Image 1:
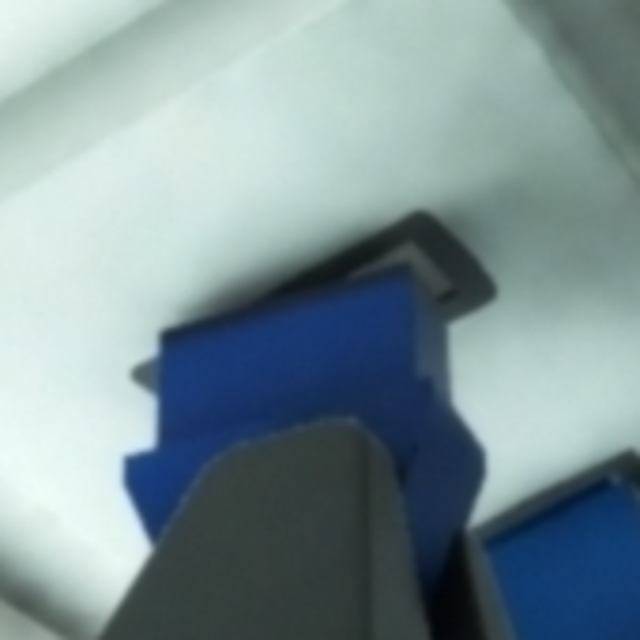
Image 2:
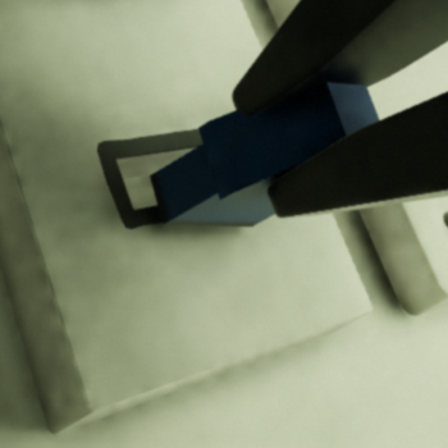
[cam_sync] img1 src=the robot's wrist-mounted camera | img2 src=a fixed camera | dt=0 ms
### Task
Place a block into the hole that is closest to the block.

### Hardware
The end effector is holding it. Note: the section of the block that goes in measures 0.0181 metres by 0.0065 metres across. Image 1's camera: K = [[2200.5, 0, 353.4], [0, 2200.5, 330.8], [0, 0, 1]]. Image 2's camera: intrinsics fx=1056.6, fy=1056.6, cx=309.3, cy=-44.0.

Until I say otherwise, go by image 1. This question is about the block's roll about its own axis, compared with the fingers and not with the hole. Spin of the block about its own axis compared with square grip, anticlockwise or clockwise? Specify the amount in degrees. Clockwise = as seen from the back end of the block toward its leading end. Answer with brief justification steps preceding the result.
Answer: Across its leading end, its midline runs from [180, 355] to [429, 287]
Square in the fingers, that would run from [186, 361] to [423, 281]
So it's rolled about 5° clockwise
So: clockwise, 5°
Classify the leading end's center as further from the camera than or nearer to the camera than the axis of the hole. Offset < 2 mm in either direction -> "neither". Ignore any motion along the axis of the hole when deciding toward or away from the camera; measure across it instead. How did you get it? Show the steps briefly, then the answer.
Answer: Image 1: leading end at [302, 322], hole at [318, 332]
Image 2: leading end at [203, 202], hole at [181, 173]
Let g be the gap along the axis, d the offset away from image 1's camera, and s the offset to the right in image 1
s ≈ -0.9 mm
In image 1 it looks -1.0 mm out along the axis: 0.77 g + 0.63 d = -1.0
In image 2 it looks 4.7 mm across the axis (down is positive): -0.75 d - 0.66 s = 4.7
Solving: g = 3.2 mm, d = -5.5 mm
So: nearer
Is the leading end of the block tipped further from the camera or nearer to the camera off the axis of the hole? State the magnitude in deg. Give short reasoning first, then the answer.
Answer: If it were straight, the block would be seen about 50° from end-on
It's seen about 54° from end-on
Its back end leans 54 - 50 = 4° further from the camera, so its leading end points nearer to the camera
So: nearer, 4°
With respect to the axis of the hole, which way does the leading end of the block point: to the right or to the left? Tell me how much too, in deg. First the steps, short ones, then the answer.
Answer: Leading end at [302, 322]
10 mm back along its center line: [304, 449]
If it were straight, that would be at [335, 438]
The difference has a component of 32.7 px to the left
At about 15.68 px/mm, that's 32.7 / 15.68 = 2.1 mm
Its back end leans asin(2.1 / 10) = 12° that way, so its leading end points to the right
So: right, 12°
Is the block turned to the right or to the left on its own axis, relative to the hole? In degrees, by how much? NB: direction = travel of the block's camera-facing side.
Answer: right, 6°
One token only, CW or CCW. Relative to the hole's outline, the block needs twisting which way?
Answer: CCW
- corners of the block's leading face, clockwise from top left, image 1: [158, 330], [410, 260], [447, 313], [202, 380]
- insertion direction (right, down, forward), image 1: [-0.22, -0.74, 0.63]
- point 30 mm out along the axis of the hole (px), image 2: [322, 64]
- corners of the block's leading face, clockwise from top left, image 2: [149, 175], [238, 182], [252, 226], [162, 224]
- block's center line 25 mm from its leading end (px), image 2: [352, 116]
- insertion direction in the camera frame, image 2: [-0.63, 0.55, 0.56]
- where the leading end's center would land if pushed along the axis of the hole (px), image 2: [189, 212]
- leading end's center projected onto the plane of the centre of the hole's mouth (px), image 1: [292, 287]
